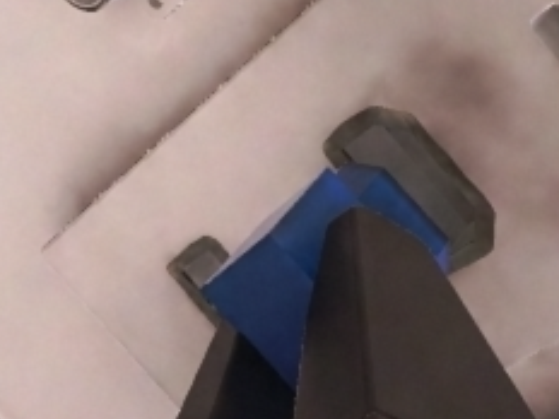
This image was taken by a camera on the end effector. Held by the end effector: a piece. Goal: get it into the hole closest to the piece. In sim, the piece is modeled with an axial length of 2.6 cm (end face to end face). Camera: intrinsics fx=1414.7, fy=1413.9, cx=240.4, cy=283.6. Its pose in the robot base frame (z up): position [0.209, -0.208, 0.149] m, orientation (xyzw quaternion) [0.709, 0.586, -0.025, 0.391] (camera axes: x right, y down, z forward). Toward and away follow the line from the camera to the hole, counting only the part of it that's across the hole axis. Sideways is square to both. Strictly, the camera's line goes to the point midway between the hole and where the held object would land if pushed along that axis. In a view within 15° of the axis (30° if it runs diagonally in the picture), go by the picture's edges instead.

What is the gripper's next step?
Tilt the piece's tail end 5° to the far side, pivoting on its leading end. Move the piece 0.6 mm to the far side. Then guide it straight in.

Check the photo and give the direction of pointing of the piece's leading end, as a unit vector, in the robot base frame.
[0.04, -0.08, -1.00]

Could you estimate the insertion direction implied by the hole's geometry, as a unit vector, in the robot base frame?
[0.00, 0.00, -1.00]
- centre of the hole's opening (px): (415, 189)
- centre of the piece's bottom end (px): (391, 222)
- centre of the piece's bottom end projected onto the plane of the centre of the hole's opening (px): (420, 188)
